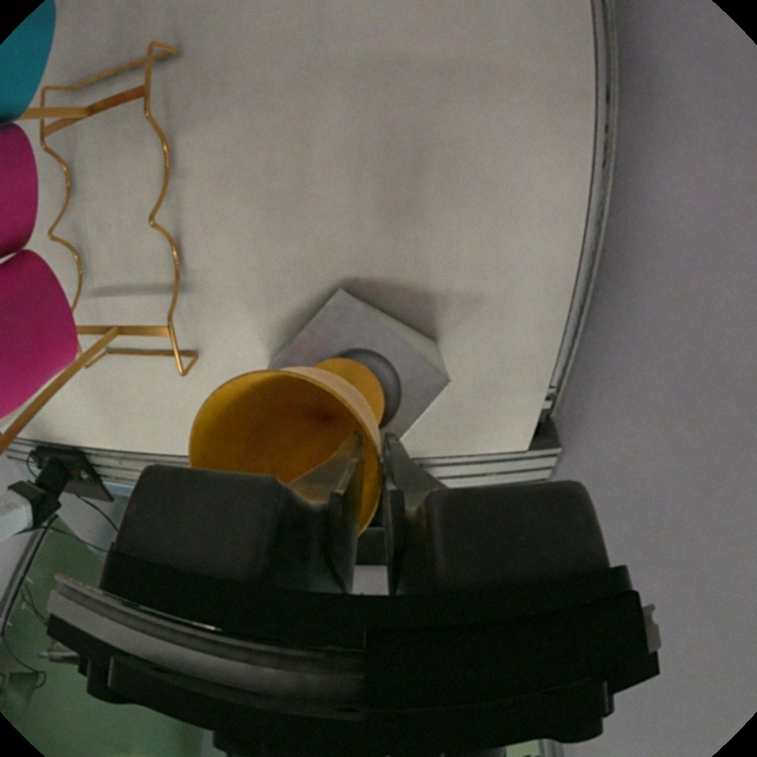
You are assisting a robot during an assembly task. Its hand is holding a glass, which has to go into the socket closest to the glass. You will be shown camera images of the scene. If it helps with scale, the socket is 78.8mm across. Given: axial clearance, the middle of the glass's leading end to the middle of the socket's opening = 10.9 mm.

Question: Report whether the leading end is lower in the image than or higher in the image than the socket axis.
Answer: lower
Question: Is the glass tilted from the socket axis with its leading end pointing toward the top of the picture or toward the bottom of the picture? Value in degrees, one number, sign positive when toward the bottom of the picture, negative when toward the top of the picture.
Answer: -12.6
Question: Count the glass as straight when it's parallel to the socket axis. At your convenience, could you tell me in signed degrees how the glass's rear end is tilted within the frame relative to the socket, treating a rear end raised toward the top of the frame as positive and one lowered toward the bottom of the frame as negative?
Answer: -12.6°
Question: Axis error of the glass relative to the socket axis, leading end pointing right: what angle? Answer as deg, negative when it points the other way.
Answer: -3.7
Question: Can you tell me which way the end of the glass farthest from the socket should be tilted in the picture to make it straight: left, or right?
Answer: Left
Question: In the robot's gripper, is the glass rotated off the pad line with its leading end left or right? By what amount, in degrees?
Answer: right, 1.7°
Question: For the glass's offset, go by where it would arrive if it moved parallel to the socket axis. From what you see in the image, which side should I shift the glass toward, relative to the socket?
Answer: The right
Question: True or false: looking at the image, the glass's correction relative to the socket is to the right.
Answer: True
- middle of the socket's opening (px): [356, 391]
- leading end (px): [339, 402]
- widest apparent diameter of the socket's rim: 89 px
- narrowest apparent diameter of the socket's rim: 87 px
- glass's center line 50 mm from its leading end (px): [328, 414]
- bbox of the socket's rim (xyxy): [313, 348, 401, 436]
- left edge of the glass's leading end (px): [296, 403]
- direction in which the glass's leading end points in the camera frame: [0.05, -0.10, 0.99]
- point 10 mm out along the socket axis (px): [354, 390]
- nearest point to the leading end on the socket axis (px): [354, 390]
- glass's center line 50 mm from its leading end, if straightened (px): [323, 399]
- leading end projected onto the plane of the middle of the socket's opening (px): [342, 403]
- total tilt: 13.2°
